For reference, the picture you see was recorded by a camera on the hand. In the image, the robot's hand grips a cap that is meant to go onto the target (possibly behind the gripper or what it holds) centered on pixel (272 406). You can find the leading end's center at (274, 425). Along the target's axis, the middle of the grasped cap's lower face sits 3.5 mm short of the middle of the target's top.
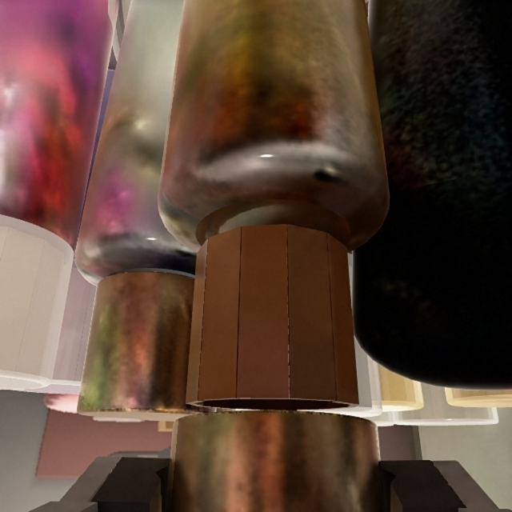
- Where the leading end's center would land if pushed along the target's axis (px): (274, 406)
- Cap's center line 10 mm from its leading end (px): (274, 481)
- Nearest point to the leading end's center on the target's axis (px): (272, 425)

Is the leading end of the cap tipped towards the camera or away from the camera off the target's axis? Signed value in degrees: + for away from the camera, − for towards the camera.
5

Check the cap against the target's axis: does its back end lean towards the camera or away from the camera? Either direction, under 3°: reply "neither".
Towards
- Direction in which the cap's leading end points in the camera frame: [0.02, -0.88, 0.48]

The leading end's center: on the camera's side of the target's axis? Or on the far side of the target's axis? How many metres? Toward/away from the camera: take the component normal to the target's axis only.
Hard to tell from this view: probably between 0.0030 m to the camera's side and 0.0100 m to the far side. I'd look again from closer, or from another side.
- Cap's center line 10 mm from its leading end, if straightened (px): (274, 481)
